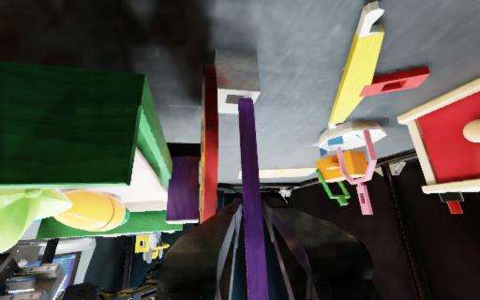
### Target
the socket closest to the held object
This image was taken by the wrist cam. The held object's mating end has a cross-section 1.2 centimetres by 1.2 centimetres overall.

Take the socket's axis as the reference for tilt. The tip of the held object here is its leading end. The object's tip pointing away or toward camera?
toward
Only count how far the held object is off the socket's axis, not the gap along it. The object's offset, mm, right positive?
8.6 mm
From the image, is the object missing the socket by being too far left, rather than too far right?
No
